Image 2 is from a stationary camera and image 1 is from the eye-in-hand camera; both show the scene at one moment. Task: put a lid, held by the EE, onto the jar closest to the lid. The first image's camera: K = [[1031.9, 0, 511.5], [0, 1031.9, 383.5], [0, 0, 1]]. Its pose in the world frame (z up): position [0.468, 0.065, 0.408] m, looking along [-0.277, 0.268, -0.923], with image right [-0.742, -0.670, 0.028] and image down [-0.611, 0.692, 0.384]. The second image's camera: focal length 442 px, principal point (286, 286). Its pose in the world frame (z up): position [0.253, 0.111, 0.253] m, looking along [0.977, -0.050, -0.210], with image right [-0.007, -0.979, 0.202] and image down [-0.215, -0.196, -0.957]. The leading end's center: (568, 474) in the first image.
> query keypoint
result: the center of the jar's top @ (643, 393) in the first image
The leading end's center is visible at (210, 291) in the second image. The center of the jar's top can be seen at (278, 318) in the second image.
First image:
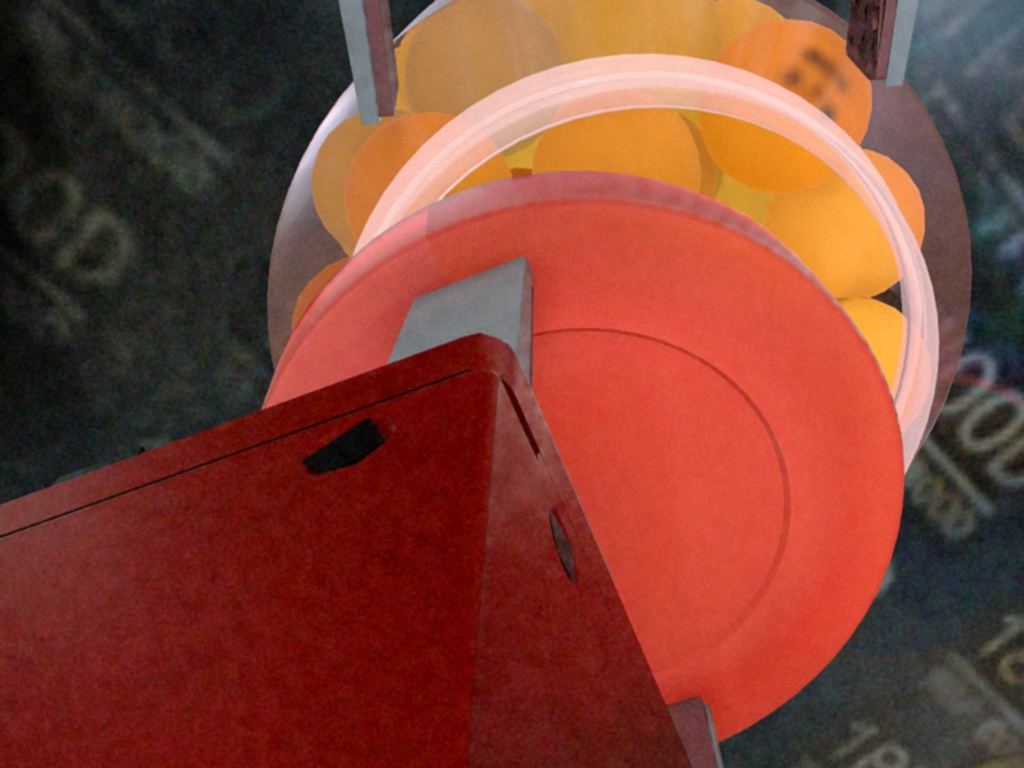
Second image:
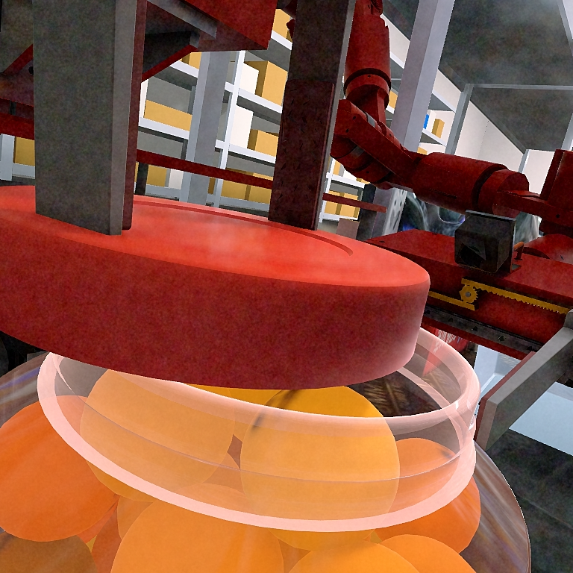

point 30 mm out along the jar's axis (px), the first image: (667, 459)
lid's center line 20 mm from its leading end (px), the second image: (221, 228)
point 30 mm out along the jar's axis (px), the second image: (297, 225)
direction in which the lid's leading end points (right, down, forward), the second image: [-0.19, 0.96, 0.22]
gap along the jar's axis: 4.4 mm
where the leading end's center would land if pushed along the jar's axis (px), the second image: (208, 304)
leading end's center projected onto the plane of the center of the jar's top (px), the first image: (567, 465)

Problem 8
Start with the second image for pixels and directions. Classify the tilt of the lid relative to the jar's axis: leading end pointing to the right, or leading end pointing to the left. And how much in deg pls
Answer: right, 1 deg

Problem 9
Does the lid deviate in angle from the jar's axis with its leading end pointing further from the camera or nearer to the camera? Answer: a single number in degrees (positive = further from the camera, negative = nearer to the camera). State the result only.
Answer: 1

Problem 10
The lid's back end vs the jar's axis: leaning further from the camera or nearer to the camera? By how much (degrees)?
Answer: nearer, 1 deg

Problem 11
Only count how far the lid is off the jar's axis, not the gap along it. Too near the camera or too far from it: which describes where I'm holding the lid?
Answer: Too far from it.

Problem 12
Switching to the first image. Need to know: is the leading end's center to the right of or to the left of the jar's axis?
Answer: left

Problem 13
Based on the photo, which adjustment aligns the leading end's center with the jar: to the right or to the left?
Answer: right

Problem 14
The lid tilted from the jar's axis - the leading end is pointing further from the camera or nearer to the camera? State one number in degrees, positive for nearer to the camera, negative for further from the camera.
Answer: 1
